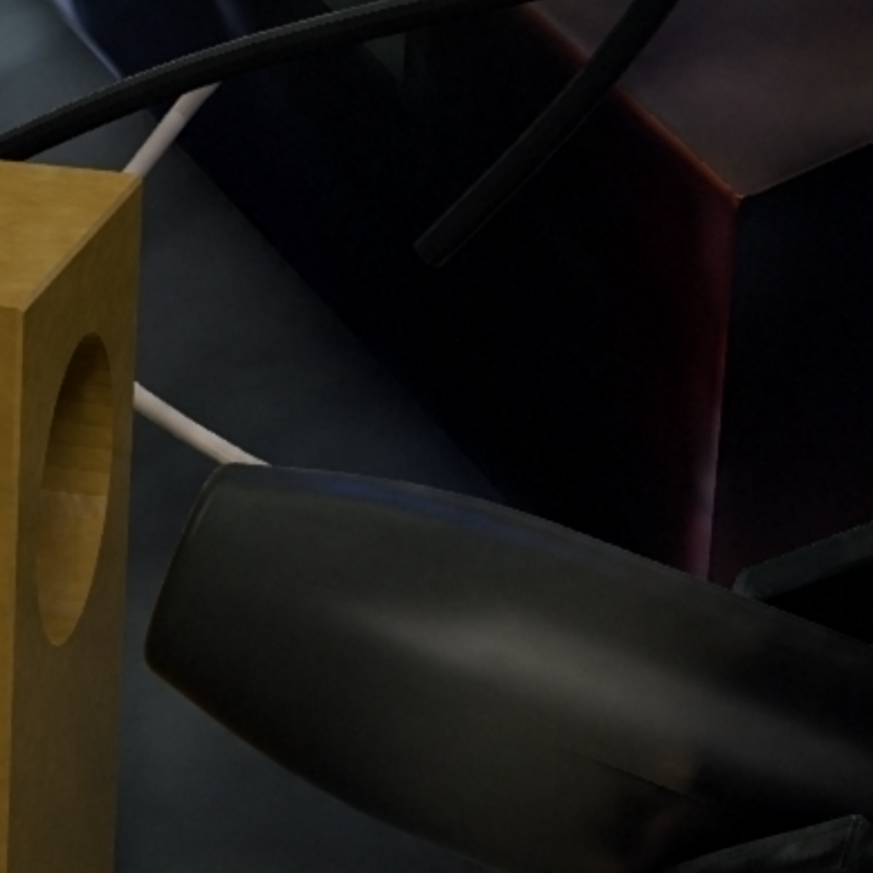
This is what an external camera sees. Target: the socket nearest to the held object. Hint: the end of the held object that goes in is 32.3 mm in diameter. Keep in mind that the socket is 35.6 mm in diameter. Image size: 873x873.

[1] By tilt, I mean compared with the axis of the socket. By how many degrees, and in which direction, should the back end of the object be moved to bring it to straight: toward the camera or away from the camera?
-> 6°, toward the camera

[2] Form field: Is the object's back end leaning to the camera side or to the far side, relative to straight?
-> The back end leans 6° to the far side.
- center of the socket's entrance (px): (76, 489)

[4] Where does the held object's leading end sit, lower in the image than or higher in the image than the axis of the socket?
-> lower
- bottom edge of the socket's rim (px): (57, 645)
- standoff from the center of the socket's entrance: 1.19 cm
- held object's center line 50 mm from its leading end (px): (591, 722)
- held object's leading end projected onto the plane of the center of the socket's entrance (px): (76, 548)
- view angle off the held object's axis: 86 degrees
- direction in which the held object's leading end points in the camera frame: [-0.93, -0.36, 0.09]
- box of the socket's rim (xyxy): [36, 333, 112, 644]

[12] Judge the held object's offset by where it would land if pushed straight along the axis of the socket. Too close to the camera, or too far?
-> Too far.

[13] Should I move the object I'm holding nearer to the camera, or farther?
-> I should move it nearer.
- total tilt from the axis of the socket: 15 degrees
